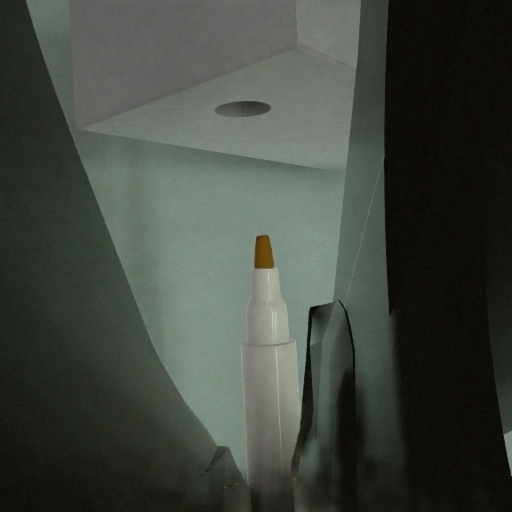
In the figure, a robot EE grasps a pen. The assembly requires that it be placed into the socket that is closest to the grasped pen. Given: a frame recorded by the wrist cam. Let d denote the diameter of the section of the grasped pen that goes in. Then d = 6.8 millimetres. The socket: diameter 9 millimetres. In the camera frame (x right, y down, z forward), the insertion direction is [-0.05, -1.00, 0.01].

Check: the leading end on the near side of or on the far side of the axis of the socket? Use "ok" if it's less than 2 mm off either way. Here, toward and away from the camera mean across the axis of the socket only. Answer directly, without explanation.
far side

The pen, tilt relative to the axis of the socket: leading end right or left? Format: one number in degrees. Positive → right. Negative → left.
0

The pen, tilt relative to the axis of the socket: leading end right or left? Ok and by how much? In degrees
0°
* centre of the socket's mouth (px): (242, 109)
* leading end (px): (262, 235)
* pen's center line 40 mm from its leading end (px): (275, 480)
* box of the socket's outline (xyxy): [214, 101, 271, 117]
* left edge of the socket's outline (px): (214, 111)
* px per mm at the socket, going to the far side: 1.8
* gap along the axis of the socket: 20 mm
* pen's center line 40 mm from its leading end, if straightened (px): (275, 482)
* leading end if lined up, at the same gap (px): (249, 235)
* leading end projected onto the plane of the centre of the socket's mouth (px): (255, 113)
